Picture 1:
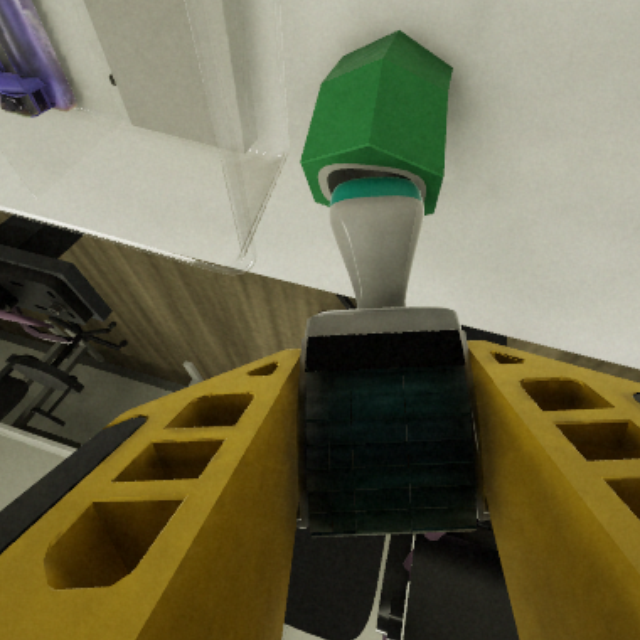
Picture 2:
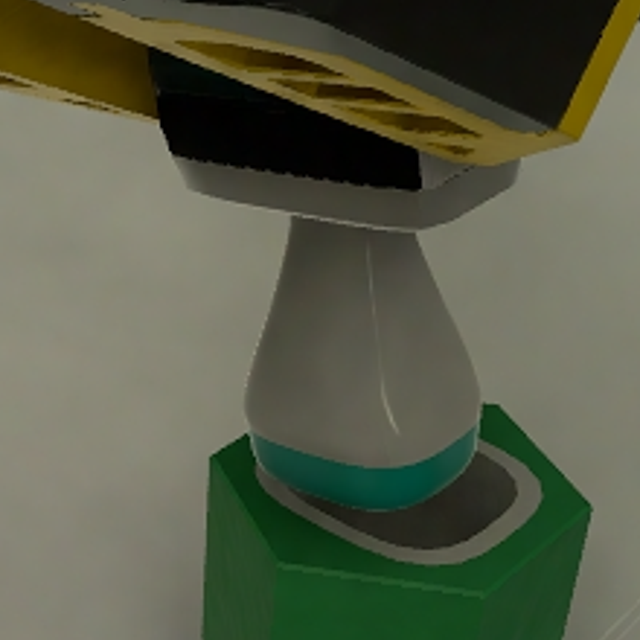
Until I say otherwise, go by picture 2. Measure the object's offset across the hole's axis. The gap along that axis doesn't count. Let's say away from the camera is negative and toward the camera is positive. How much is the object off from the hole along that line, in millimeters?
+3.6 mm
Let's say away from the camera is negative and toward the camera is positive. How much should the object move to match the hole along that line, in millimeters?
-3.6 mm
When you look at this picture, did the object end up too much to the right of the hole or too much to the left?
left
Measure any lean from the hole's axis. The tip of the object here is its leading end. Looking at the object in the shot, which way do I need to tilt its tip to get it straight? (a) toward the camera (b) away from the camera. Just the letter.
b
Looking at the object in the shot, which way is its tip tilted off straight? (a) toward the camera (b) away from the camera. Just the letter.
a
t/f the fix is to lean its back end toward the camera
true
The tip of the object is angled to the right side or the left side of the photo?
It is angled to the right side.
